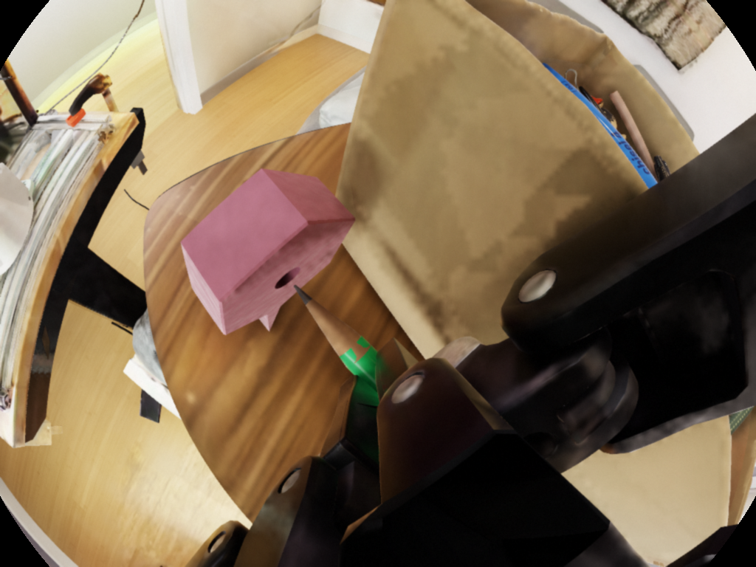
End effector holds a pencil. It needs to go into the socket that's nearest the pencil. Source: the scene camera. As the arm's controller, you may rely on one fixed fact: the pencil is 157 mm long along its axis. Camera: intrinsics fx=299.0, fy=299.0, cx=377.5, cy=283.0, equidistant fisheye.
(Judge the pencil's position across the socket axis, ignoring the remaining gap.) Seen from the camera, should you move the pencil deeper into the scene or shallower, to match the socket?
Shallower
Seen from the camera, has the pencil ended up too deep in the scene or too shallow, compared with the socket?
Too deep
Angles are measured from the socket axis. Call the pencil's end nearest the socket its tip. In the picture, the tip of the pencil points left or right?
left
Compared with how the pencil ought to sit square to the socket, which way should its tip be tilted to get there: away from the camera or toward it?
Away from the camera
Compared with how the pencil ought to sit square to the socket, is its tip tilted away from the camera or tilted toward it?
Toward it
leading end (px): (294, 285)
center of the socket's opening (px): (287, 278)
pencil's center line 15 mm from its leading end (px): (332, 327)
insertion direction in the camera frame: [-0.66, -0.75, 0.05]
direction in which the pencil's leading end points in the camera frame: [-0.68, -0.73, -0.02]
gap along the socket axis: 2.1 mm
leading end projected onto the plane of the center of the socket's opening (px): (289, 279)
